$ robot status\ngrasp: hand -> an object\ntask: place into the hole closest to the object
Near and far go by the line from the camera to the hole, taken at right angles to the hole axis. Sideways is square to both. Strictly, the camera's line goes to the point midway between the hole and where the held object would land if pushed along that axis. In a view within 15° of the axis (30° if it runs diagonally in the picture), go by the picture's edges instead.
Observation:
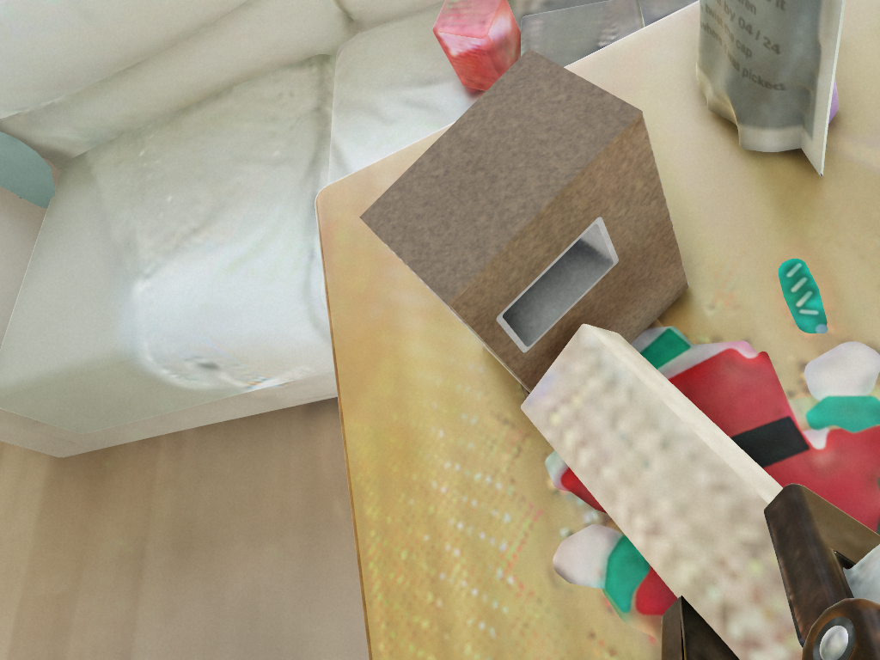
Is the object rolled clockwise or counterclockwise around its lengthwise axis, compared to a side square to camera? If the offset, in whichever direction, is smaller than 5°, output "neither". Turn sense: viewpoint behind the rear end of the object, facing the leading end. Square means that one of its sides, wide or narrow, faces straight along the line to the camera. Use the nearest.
counterclockwise
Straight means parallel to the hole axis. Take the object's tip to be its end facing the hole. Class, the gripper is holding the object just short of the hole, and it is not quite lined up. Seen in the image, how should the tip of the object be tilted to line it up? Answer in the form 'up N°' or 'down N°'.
down 3°
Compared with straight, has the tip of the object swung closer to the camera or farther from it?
farther
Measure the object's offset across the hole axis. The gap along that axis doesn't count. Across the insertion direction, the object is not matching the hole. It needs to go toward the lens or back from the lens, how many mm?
Toward the lens, 14.7 mm.
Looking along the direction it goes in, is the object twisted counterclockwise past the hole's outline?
Yes.
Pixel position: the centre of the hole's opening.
(560, 288)
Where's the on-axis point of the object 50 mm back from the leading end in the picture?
(738, 549)
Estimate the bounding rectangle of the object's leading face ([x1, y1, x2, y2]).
[517, 321, 618, 411]
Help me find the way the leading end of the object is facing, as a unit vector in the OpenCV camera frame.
[-0.49, -0.61, 0.62]
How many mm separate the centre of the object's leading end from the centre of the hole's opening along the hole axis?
7.0 mm
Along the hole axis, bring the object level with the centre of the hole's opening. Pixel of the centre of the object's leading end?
(547, 350)
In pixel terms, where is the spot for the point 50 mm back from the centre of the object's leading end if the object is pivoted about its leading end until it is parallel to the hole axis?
(752, 540)
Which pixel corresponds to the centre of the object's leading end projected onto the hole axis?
(583, 307)
